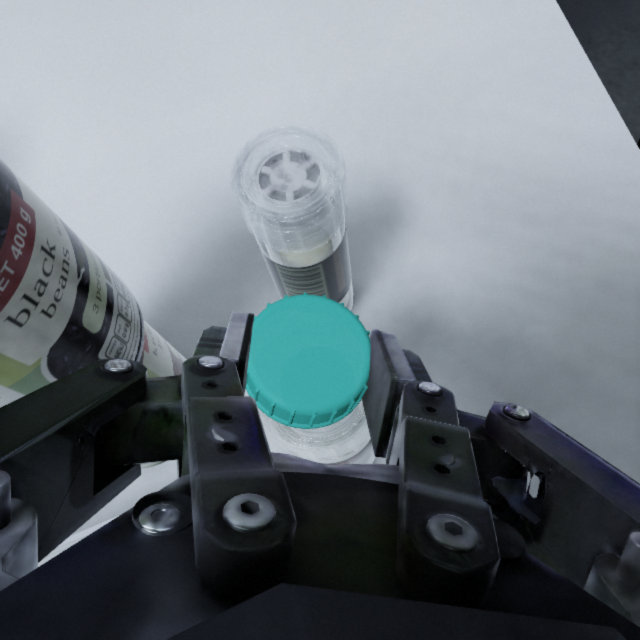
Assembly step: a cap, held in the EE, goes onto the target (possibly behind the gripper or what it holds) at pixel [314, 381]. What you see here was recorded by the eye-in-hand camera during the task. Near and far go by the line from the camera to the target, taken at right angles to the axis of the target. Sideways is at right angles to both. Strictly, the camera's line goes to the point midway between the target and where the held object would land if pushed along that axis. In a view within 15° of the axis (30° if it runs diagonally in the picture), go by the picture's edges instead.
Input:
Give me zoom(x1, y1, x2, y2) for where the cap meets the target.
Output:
zoom(210, 240, 470, 500)
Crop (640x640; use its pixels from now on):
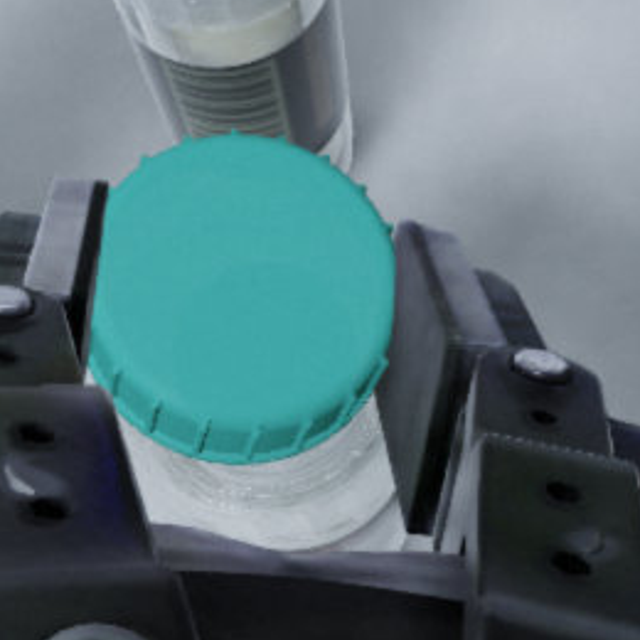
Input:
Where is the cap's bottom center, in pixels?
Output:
[235, 306]
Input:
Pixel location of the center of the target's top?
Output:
[256, 348]
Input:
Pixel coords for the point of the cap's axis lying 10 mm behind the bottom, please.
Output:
[244, 275]
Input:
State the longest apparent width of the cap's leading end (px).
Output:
319 px
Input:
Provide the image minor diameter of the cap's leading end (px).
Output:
297 px
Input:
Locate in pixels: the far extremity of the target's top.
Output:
[194, 204]
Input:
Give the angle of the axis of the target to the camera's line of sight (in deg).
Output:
17°
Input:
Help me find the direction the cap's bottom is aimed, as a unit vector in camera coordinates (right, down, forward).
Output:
[-0.14, 0.44, 0.89]
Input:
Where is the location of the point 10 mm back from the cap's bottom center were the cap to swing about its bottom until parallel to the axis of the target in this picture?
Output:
[224, 281]
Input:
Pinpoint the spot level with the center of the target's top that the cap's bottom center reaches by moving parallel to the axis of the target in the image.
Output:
[252, 346]
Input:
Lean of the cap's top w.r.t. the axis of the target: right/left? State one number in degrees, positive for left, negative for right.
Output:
-14
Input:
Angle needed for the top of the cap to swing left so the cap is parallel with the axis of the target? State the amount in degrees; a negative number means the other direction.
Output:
+14
